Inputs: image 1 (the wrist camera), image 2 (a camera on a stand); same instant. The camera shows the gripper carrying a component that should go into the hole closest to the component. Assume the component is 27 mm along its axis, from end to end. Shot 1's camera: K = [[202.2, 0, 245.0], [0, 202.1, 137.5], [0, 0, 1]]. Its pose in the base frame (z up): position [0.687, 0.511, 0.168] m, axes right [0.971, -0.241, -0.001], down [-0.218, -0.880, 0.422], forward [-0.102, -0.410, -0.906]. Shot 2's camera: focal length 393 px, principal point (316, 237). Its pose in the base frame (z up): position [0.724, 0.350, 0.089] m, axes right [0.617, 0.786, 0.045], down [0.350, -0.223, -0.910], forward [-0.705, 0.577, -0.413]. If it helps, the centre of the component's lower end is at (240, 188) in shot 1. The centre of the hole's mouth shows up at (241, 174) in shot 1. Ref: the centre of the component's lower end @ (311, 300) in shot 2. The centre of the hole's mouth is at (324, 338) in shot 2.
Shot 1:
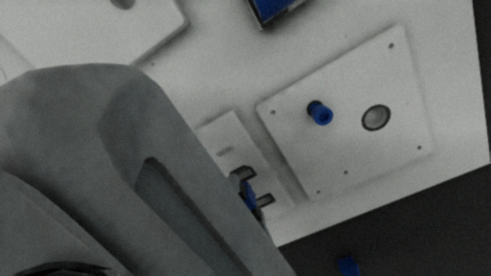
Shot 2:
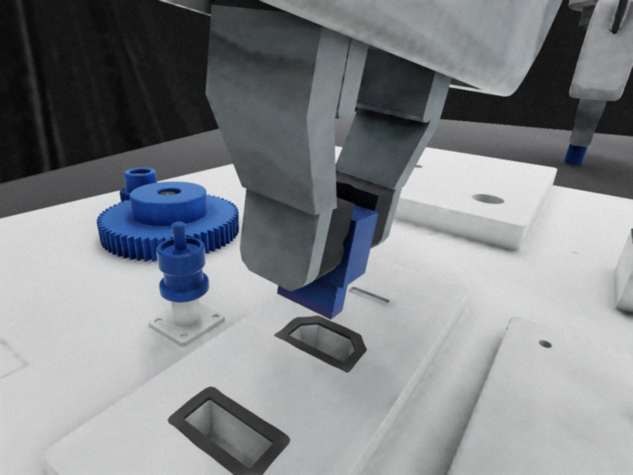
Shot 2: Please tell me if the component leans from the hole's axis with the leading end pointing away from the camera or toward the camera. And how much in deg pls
Toward, 4 degrees

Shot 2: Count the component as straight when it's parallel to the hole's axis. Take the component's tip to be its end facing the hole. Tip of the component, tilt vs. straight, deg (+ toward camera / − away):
4°

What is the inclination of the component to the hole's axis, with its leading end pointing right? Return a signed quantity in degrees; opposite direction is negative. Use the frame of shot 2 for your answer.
-6

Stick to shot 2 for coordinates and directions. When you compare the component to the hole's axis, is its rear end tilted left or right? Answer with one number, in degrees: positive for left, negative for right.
-6

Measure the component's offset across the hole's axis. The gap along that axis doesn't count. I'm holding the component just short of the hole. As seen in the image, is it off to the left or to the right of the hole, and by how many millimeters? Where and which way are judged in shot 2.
To the left, 4.1 mm

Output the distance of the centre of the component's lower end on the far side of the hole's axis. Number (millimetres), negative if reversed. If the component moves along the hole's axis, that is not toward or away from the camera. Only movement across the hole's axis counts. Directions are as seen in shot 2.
-1.3
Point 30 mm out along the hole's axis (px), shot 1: (240, 198)
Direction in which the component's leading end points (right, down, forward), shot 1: [0.01, -0.30, 0.95]
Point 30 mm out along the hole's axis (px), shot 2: (330, 240)
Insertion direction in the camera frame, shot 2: [-0.05, 0.91, 0.41]
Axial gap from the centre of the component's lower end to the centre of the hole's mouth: 13.0 mm
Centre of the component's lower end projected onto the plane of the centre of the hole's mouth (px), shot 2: (309, 340)
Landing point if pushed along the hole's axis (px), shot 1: (240, 178)
